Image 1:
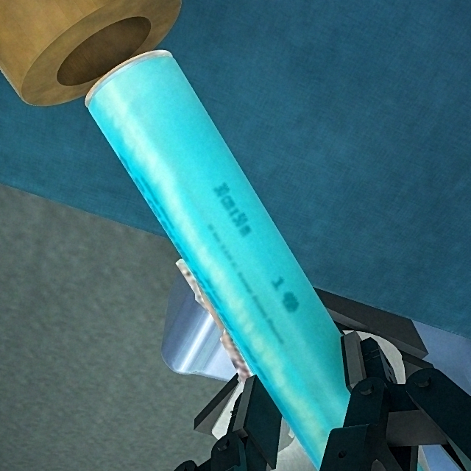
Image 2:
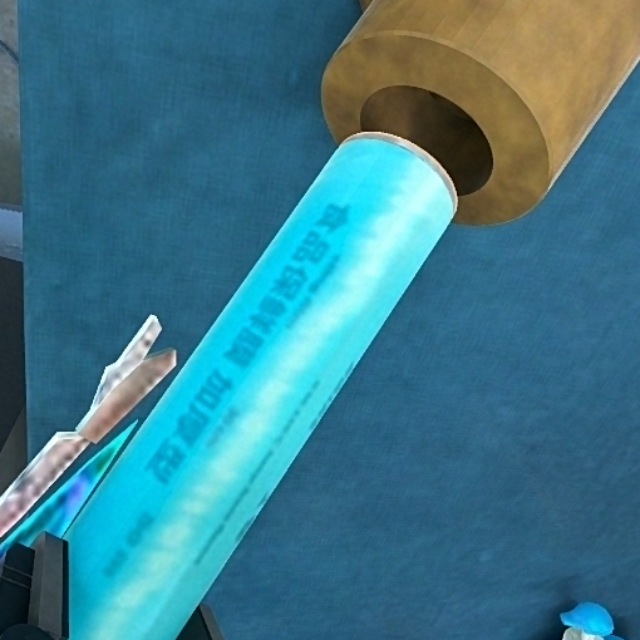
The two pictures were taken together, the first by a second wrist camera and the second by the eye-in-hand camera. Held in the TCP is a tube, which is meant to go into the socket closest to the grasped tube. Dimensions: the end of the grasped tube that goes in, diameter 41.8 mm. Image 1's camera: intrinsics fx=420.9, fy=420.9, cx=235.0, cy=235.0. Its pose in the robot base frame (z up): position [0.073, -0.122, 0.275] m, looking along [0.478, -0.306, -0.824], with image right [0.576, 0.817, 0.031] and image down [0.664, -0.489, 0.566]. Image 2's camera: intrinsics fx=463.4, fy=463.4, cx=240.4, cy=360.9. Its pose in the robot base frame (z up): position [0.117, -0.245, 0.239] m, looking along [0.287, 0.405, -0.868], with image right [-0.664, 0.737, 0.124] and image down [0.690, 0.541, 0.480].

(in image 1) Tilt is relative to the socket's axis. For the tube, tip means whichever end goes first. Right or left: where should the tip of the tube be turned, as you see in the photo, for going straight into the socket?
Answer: left

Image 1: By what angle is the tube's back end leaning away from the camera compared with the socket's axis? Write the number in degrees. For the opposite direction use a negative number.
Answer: -4

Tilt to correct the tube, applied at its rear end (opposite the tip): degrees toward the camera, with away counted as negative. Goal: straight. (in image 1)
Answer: -4°

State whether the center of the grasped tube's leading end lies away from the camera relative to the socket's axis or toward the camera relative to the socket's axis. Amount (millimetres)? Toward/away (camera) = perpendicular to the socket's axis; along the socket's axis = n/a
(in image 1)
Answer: away, 2.4 mm

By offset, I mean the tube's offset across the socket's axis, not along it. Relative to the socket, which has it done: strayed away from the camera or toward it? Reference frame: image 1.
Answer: away

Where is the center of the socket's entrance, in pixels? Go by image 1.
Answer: (105, 53)

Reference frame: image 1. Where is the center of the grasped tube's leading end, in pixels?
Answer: (127, 78)

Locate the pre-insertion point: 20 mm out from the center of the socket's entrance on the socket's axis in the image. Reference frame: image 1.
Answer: (134, 96)

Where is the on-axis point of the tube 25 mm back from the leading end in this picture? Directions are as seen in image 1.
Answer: (160, 130)

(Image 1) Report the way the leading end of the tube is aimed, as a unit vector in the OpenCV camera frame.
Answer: [-0.52, -0.85, -0.10]

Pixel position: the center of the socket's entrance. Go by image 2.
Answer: (421, 146)

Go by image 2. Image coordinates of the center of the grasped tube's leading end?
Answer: (395, 181)

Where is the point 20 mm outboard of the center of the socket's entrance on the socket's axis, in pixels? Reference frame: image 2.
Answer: (385, 198)

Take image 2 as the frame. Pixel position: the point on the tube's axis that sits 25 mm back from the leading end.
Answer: (352, 244)

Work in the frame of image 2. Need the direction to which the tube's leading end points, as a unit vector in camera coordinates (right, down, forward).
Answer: [0.57, -0.82, 0.11]

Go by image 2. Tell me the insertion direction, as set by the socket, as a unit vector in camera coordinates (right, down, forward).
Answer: [0.58, -0.81, 0.03]

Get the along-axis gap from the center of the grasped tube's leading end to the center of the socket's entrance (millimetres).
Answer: 12.2 mm

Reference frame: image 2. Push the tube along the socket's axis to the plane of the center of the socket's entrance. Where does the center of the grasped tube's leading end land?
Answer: (417, 150)

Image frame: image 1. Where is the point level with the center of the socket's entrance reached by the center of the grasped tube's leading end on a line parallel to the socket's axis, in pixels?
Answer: (110, 52)

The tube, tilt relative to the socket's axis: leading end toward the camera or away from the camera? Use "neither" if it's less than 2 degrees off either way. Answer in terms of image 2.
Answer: away

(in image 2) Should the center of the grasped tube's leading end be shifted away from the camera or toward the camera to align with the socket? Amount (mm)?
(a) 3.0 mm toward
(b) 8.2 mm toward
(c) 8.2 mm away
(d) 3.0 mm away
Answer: a
